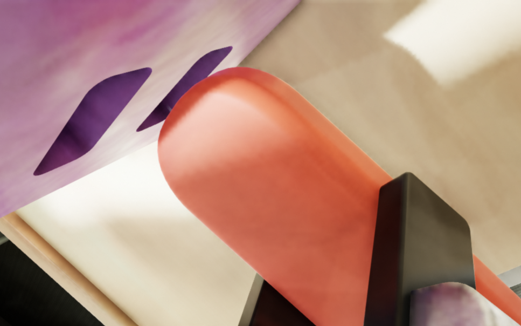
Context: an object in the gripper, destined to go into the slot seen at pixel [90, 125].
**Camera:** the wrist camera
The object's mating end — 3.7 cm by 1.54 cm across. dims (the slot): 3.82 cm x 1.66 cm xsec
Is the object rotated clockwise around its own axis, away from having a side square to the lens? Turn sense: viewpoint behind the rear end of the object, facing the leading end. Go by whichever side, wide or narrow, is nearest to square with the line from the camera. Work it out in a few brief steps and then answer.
Across its leading end, its midline runs from (163, 131) to (204, 70)
Square to the camera, that would run from (153, 135) to (211, 70)
So it's rolled about 33° counterclockwise
Final answer: no
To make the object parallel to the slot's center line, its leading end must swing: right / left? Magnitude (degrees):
10° right
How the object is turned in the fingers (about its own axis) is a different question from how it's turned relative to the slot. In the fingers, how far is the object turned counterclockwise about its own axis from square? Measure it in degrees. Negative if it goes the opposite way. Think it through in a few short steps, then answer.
Across its leading end, its midline runs from (163, 131) to (204, 70)
Square in the fingers, that would run from (167, 128) to (199, 72)
So it's rolled about 11° clockwise
Final answer: -11
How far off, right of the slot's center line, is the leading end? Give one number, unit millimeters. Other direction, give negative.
18.5
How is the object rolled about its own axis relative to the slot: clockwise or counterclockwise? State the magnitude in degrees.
5° clockwise
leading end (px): (182, 102)
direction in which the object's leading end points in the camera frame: [-0.73, -0.65, -0.22]
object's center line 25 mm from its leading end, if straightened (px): (252, 191)
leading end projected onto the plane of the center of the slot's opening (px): (158, 72)
